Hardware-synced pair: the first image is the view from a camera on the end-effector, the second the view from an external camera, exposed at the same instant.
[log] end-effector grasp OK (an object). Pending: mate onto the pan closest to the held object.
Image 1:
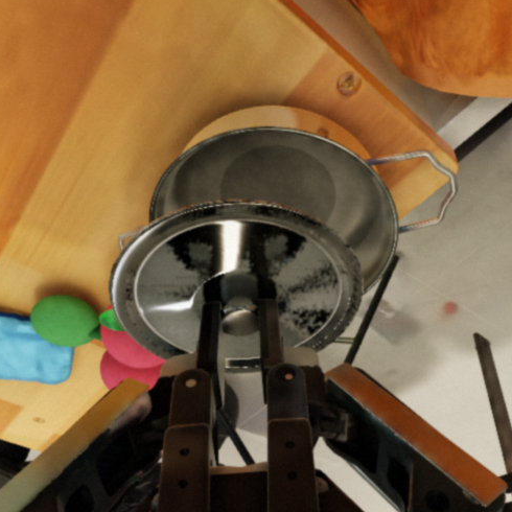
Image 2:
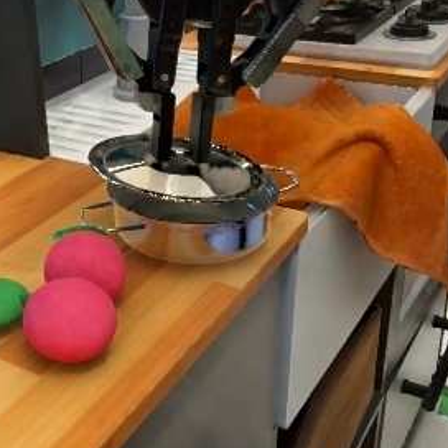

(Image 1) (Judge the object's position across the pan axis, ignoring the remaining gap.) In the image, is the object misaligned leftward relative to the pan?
Yes
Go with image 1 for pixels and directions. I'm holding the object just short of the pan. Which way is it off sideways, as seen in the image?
Left.
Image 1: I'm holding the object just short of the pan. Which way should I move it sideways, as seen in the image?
Right.
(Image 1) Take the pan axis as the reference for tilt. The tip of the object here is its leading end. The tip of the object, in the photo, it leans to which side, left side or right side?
left
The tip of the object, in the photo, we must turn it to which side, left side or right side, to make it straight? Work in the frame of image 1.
right
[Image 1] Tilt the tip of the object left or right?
Right
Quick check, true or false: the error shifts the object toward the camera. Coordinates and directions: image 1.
False
